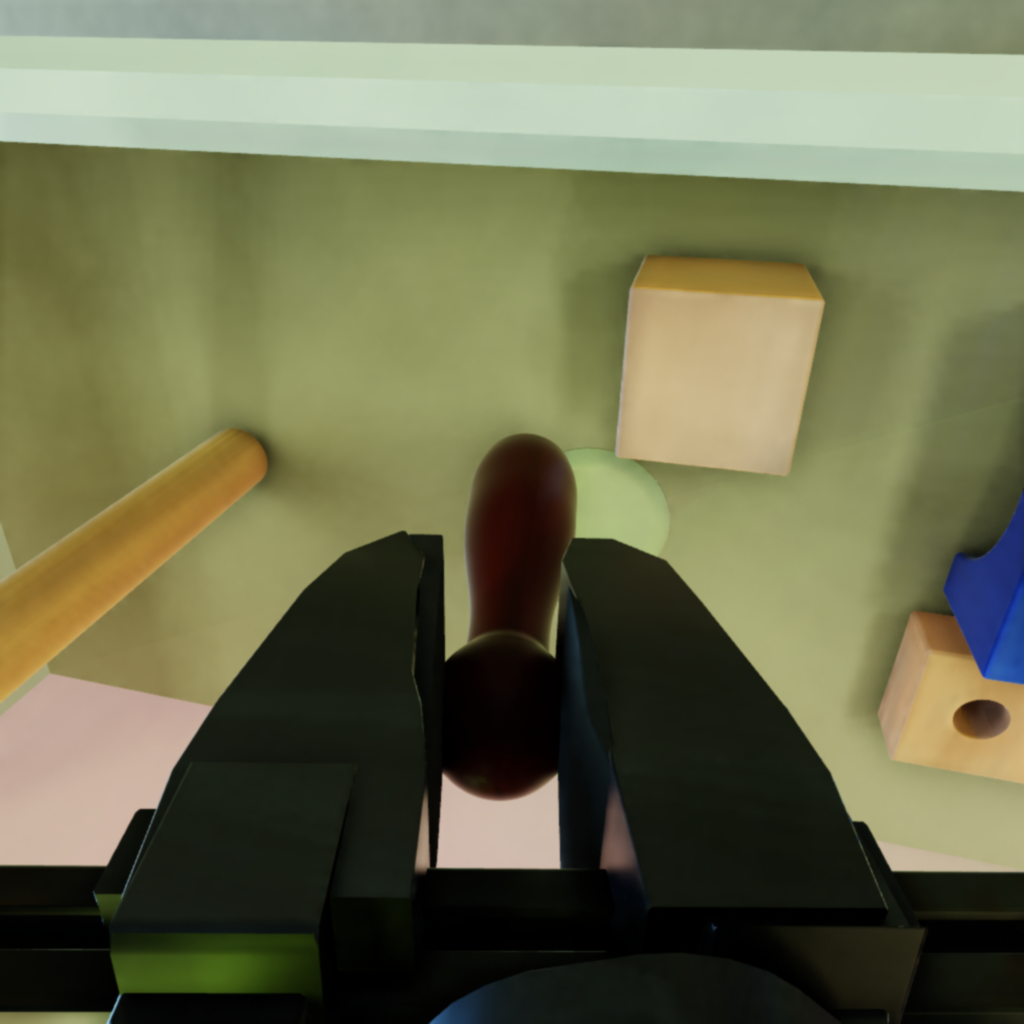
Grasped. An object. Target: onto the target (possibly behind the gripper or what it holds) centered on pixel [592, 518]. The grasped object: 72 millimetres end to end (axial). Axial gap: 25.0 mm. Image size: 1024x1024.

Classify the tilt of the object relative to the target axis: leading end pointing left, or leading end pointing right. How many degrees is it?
left, 10 degrees
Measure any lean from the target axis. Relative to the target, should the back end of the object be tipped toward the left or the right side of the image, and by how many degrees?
Toward the left side, 10 degrees
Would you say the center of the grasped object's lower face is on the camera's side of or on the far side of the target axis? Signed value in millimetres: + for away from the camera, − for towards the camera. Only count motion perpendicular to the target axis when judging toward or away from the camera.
-17.6
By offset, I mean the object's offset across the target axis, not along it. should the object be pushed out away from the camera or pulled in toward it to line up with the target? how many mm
pushed out away from the camera, 17.6 mm
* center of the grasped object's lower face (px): [525, 473]
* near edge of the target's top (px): [619, 454]
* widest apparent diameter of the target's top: 153 px
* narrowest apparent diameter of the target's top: 132 px
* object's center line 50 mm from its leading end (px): [508, 646]
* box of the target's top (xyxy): [518, 449, 669, 583]
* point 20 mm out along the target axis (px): [578, 564]
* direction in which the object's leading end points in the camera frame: [0.06, -0.49, 0.87]
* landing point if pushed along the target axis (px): [550, 425]
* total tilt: 10 degrees
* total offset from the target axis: 23.7 mm
